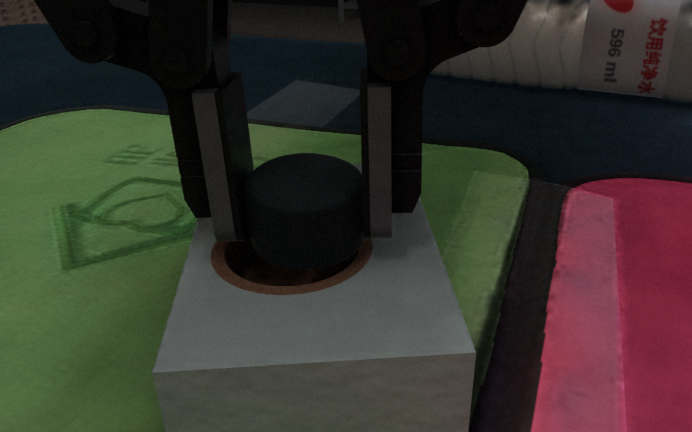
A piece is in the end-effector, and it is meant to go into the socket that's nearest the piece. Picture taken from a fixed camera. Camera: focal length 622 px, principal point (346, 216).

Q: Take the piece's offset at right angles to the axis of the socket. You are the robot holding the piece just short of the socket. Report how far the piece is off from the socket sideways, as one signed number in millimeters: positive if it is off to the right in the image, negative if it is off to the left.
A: +4.6 mm
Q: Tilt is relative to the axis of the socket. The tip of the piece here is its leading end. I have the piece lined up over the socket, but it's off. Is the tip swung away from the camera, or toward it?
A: Away from the camera.
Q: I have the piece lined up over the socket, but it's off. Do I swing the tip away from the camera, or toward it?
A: Toward the camera.
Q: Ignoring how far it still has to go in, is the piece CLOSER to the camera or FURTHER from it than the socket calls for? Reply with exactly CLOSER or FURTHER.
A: CLOSER
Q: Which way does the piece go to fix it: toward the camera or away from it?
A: Away from the camera, 1.2 mm.
